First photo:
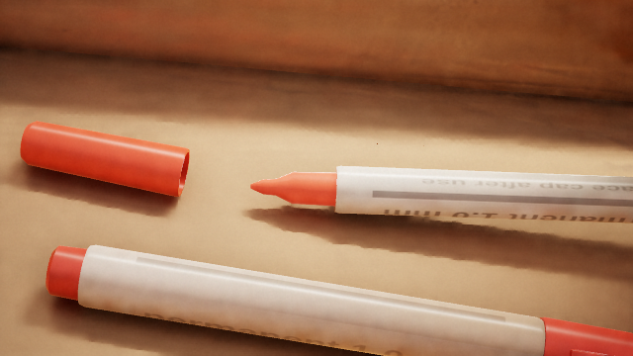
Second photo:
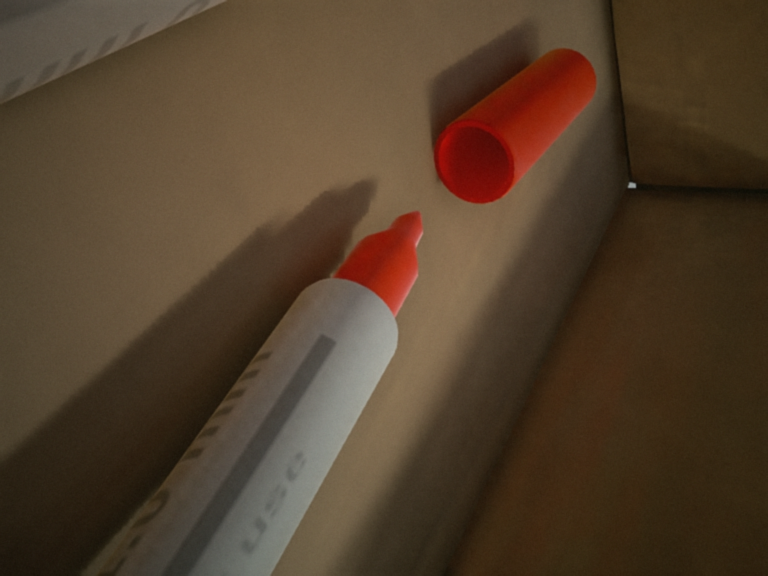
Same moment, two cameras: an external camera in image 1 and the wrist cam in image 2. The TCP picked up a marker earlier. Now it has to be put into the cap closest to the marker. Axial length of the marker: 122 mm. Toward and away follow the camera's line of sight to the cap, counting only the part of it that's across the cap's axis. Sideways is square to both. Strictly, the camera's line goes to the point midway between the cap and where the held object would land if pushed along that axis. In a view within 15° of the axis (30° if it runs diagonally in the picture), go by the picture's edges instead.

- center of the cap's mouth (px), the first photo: (184, 172)
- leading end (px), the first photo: (250, 186)
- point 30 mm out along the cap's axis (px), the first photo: (308, 197)
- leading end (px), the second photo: (417, 214)
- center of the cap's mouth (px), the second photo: (473, 163)
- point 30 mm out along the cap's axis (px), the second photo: (359, 265)
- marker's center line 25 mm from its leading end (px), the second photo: (329, 351)
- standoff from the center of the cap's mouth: 16.0 mm
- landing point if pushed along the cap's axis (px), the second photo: (471, 164)
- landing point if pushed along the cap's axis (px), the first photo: (184, 173)
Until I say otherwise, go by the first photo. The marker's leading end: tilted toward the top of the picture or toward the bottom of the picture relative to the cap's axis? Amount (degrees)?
9° down
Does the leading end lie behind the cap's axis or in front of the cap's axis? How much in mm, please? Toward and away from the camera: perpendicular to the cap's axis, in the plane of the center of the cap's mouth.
0.4 mm behind
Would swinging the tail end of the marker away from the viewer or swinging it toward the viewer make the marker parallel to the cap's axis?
toward
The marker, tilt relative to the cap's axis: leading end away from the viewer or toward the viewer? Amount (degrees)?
4° toward
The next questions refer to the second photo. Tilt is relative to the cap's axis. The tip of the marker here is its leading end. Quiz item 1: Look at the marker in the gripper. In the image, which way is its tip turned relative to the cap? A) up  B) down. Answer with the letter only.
A
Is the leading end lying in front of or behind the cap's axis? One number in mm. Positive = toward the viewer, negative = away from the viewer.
-0.4
